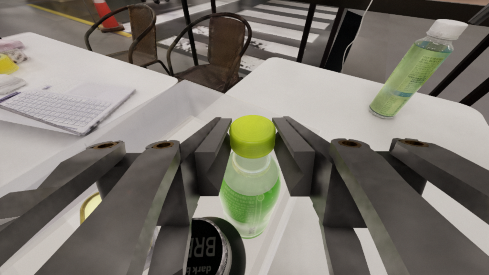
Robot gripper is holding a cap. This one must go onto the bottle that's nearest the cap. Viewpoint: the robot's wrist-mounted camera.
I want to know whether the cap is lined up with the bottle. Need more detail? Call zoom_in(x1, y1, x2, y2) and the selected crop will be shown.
zoom_in(210, 90, 310, 190)
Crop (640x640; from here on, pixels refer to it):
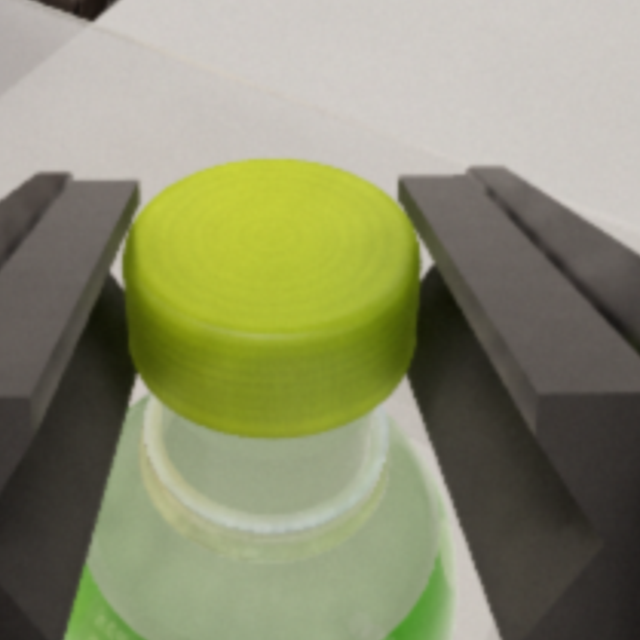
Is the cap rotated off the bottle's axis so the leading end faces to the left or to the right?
right
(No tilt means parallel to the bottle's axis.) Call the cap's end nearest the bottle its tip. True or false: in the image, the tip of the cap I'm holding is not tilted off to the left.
True
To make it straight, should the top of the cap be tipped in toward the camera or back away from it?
It should be tipped 6 degrees in toward the camera.
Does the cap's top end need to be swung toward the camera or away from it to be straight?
The top end needs to be swung toward the camera.
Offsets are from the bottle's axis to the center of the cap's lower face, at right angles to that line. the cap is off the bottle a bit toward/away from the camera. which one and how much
toward, 2.7 mm
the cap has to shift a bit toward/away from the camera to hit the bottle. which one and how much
away, 2.7 mm
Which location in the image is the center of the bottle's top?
(270, 366)
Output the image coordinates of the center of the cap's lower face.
(271, 330)
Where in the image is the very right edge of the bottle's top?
(383, 376)
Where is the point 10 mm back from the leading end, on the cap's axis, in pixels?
(270, 259)
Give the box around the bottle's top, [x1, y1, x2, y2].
[159, 286, 381, 458]
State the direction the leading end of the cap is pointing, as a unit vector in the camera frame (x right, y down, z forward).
[0.04, 0.74, 0.67]
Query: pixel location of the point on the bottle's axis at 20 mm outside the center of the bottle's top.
(281, 243)
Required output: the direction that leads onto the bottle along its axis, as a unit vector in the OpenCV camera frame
[-0.02, 0.67, 0.74]
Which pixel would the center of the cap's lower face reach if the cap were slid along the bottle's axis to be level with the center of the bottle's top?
(266, 384)
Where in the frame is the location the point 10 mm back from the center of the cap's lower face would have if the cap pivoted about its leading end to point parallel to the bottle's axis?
(276, 266)
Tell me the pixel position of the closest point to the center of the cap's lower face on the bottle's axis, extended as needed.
(275, 312)
